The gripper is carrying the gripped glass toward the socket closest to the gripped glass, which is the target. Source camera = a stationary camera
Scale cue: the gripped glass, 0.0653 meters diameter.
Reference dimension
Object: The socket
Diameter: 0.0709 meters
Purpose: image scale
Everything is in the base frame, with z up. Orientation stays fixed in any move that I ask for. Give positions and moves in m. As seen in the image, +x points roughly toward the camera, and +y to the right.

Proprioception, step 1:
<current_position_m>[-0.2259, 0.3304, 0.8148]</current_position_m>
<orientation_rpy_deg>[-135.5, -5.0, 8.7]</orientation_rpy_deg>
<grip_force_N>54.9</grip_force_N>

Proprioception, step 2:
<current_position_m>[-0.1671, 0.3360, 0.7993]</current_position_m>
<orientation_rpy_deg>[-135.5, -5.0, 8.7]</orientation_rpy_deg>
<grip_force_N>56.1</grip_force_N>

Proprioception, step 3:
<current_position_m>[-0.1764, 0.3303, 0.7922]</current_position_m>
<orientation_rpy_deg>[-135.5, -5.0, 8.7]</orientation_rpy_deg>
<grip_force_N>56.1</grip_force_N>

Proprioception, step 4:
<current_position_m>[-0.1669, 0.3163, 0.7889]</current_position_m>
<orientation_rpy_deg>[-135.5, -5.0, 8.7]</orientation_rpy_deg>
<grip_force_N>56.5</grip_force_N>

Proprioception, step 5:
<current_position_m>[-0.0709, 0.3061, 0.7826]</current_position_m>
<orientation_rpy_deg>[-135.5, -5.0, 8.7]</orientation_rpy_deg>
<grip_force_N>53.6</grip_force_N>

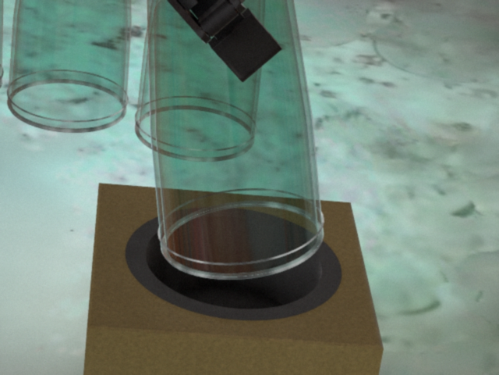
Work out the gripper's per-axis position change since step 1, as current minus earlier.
[0.1550, -0.0243, -0.0322]

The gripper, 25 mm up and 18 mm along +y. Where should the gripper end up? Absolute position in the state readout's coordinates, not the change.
[-0.0709, 0.3241, 0.8076]

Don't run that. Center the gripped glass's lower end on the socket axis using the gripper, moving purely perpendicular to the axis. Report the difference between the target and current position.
[-0.0035, -0.0019, 0.0000]
